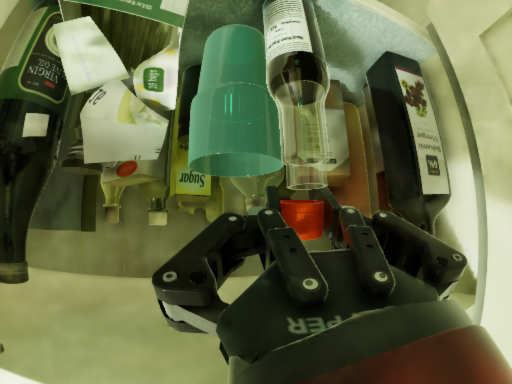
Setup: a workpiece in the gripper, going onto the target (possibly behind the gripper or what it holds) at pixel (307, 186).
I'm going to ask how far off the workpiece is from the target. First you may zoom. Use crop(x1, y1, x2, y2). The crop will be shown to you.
crop(250, 160, 350, 260)
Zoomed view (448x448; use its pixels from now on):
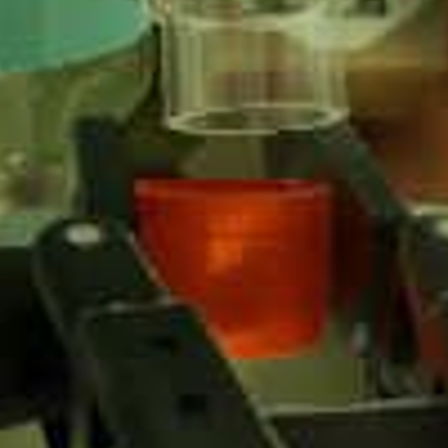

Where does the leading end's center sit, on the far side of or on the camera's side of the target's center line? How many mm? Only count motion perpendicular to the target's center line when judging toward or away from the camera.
Hard to tell from this view: somewhere between 8.0 mm to the camera's side and 9.0 mm to the far side. A closer look or another angle would help.

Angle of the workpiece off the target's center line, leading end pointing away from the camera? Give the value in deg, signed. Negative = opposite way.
-10

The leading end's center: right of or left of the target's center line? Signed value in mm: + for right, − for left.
-5.3

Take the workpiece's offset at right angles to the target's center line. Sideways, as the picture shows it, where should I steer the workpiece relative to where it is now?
Further right

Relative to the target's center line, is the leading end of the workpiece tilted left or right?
right

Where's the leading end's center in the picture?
(222, 185)

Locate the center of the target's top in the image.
(256, 120)

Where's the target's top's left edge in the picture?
(164, 124)

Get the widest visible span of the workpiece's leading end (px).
215 px

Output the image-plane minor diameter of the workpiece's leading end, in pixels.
16 px

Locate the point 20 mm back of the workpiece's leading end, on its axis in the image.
(220, 320)

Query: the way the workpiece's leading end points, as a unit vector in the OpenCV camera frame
[0.00, -1.00, -0.04]

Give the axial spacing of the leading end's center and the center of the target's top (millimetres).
8.5 mm

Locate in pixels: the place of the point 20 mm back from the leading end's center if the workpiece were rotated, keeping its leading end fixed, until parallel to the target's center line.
(227, 323)

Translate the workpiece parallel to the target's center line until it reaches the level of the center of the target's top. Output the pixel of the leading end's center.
(220, 127)

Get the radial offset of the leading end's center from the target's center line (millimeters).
7.8 mm
